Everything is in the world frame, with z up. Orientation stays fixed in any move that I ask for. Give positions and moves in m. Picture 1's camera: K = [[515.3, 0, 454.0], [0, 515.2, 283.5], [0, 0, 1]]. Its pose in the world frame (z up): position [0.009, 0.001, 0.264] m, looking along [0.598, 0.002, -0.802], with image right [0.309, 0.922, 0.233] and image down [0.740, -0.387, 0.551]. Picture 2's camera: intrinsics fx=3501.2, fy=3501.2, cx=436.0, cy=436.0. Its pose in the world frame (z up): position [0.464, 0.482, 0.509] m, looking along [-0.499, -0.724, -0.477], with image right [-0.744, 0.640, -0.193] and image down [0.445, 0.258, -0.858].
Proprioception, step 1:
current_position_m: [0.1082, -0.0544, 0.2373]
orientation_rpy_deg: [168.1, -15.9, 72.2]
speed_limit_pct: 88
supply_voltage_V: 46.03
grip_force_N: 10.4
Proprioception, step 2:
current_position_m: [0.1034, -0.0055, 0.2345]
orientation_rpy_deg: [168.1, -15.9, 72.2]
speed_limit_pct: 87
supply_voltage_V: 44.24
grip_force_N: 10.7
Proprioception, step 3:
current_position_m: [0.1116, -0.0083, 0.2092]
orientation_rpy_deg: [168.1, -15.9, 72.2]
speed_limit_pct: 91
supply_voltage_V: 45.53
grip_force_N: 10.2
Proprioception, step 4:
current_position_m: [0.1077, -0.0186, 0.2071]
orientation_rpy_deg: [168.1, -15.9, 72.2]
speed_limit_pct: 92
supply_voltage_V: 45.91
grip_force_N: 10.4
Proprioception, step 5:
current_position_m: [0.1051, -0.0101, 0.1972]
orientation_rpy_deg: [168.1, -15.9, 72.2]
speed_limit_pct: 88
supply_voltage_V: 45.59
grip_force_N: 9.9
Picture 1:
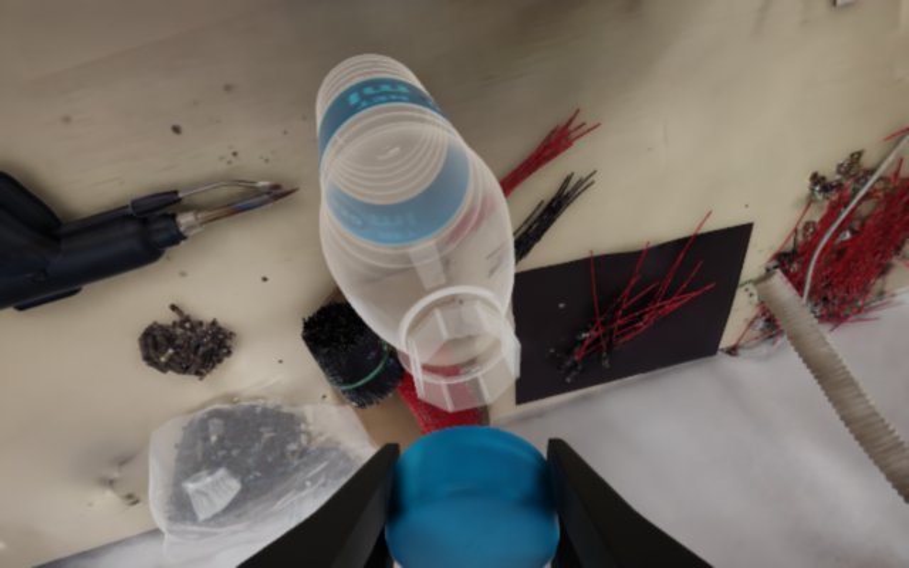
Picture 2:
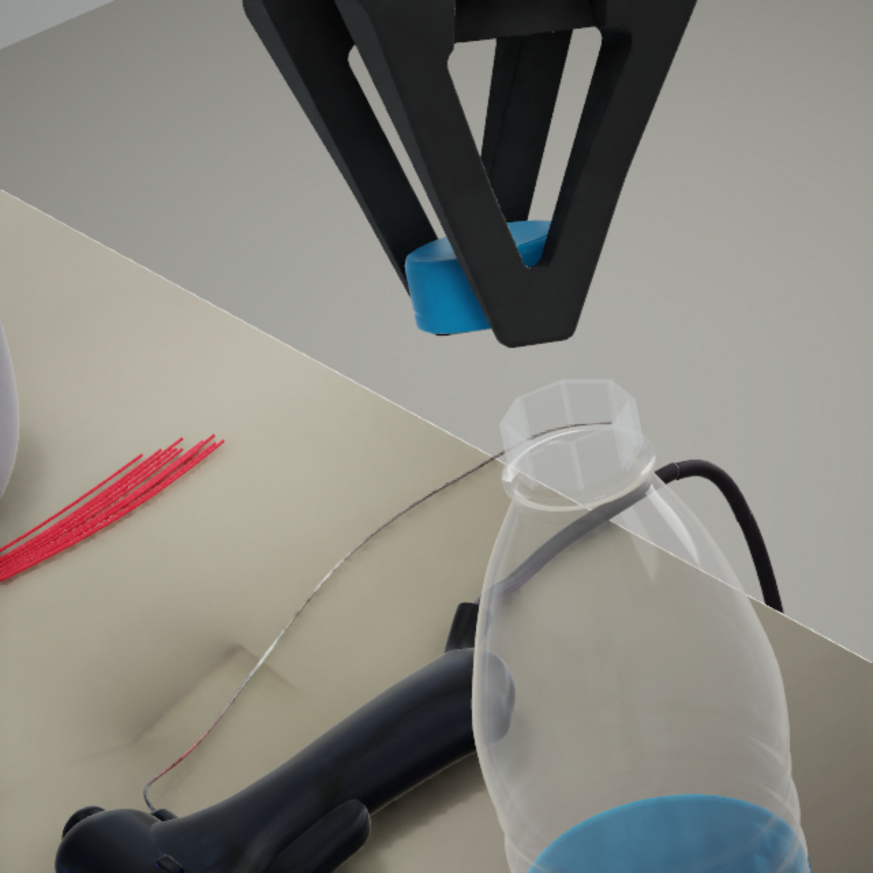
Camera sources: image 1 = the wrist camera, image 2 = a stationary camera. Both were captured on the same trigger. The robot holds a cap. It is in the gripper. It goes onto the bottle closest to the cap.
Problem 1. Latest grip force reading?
9.9 N
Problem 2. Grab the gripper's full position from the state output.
[0.1051, -0.0101, 0.1972]
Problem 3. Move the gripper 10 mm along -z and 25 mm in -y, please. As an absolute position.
[0.1051, -0.0351, 0.1872]
